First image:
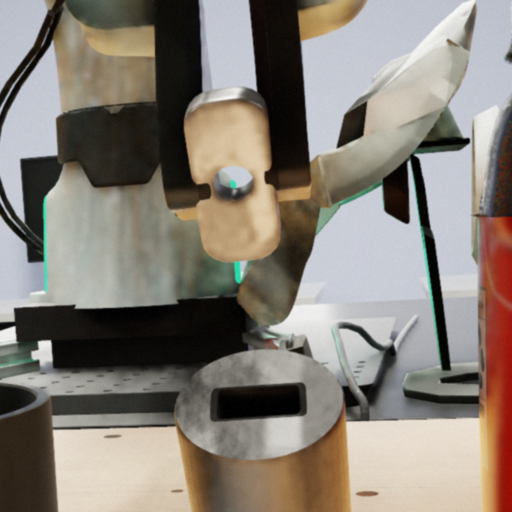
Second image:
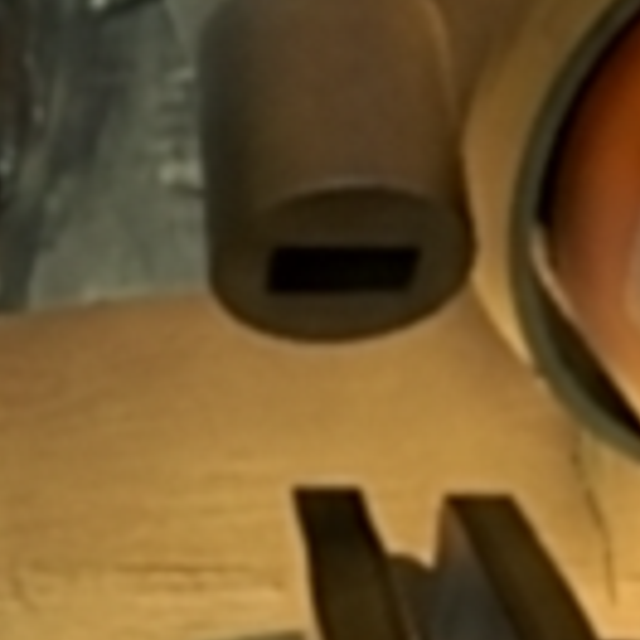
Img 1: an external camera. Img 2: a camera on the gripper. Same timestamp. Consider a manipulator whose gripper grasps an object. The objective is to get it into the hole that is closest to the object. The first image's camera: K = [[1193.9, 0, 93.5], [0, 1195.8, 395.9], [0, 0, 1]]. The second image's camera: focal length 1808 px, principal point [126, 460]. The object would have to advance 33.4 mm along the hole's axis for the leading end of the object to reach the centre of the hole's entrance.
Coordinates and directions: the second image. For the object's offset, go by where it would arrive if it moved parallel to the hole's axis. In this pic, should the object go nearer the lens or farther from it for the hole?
Nearer
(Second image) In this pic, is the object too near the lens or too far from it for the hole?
Too far
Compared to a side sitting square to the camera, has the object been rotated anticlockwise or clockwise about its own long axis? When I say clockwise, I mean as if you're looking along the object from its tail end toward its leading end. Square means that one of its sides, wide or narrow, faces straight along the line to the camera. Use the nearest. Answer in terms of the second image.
Clockwise
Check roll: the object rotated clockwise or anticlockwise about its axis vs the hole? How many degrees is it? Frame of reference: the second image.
Clockwise, 1 degree
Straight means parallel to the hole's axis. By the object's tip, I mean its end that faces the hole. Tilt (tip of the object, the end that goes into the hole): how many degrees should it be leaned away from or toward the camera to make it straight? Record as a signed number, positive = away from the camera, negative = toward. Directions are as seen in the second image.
-6°
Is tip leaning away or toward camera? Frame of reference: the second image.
away
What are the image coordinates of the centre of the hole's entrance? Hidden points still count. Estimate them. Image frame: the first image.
[258, 401]
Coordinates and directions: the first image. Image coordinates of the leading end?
[244, 254]
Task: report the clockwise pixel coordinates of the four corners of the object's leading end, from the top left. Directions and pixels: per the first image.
[212, 249], [277, 243], [277, 259], [210, 266]
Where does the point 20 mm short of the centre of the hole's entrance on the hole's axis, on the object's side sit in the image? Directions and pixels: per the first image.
[246, 308]
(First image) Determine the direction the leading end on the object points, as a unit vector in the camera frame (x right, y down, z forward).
[0.19, 0.82, 0.54]
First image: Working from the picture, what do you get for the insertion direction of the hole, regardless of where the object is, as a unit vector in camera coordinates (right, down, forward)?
[0.18, 0.75, 0.63]
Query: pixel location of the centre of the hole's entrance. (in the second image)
[342, 269]
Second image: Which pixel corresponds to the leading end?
[375, 563]
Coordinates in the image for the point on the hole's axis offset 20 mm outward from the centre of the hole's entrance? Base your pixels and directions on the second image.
[359, 427]
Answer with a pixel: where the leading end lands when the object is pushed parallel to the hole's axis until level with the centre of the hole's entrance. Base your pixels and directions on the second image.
[344, 293]
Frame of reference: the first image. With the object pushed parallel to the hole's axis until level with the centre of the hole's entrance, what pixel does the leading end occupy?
[263, 418]
